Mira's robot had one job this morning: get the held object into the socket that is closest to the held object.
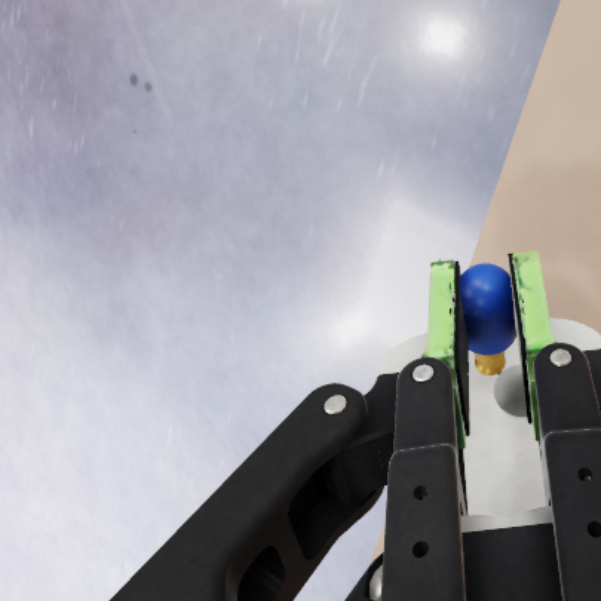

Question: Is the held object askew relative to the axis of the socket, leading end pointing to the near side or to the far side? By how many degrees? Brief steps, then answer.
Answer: If it were straight, the held object would be seen about 33° from end-on
It's seen about 34° from end-on
Its tail end leans 34 - 33 = 1° to the far side, so its leading end points to the near side
=> 1 degree to the near side

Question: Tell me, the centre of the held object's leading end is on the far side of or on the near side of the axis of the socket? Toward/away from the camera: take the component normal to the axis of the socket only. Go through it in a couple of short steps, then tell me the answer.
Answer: Leading end at [490, 365], socket at [521, 390]
Gap along the axis ≈ 19.2 mm
Pushed straight in, it lands at [492, 397]
Its miss has a component of 6.7 px to the near side
Scale that way ≈ 2.65 px/mm
Offset = 6.7 / 2.65 = 2.5 mm
=> Near side

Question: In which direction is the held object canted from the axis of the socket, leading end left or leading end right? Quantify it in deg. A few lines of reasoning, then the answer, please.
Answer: Leading end at [490, 365]
30 mm back along its center line: [486, 305]
If it were straight, that would be at [487, 305]
The difference has a component of 0.9 px left
At about 3.42 px/mm, that's 0.9 / 3.42 = 0.3 mm
Its tail end leans asin(0.3 / 30) = 1° that way, so its leading end points right
=> 1 degree right
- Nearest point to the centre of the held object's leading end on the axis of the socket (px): [522, 357]
